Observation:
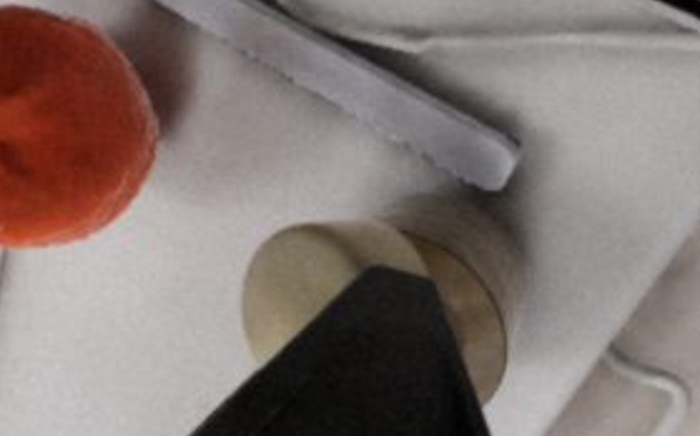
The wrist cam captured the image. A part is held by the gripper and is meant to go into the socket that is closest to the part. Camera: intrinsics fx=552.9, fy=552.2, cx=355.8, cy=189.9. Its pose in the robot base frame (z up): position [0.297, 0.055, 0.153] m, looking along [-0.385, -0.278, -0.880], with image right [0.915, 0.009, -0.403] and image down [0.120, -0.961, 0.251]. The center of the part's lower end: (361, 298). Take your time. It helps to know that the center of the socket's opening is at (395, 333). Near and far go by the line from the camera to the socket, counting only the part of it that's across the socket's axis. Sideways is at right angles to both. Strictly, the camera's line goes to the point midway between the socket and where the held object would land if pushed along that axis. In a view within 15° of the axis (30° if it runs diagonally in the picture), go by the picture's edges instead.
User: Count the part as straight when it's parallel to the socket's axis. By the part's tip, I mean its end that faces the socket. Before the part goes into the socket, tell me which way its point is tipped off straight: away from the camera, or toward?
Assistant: Away
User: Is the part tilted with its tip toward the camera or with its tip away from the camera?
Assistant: It's tilted 3.6° with its tip away from the camera.
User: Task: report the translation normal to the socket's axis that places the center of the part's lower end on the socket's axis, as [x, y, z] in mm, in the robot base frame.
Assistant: [-4.8, -26.5, 0.0]
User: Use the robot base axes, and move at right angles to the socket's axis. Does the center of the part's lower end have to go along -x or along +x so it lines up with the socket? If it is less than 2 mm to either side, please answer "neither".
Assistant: -x
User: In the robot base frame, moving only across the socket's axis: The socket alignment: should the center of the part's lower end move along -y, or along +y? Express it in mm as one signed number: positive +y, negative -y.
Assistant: -26.5
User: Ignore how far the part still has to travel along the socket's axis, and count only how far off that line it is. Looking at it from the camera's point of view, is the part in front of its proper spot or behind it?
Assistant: front
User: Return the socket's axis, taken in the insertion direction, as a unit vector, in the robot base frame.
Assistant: [0.00, 0.00, -1.00]
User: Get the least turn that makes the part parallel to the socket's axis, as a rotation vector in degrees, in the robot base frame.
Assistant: [11, 12, 0]
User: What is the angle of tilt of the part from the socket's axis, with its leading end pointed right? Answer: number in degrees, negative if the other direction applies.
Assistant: 15.9
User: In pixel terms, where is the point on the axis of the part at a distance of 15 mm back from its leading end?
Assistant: (310, 315)
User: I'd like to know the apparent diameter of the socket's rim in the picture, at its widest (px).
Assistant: 140 px
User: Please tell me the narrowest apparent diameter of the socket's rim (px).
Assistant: 113 px
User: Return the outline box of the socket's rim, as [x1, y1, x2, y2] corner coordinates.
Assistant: [333, 269, 462, 394]
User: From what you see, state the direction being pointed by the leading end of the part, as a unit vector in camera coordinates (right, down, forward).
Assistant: [0.57, -0.03, 0.82]
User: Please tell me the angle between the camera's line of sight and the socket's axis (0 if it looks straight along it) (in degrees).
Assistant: 35.4°
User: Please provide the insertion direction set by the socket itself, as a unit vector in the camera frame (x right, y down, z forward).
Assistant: [0.40, -0.25, 0.88]
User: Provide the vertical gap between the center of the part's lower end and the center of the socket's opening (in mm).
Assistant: 33.6 mm
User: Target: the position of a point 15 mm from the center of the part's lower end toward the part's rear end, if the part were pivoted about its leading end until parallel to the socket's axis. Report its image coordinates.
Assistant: (325, 337)
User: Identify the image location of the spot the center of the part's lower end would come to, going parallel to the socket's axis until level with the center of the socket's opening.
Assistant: (417, 238)
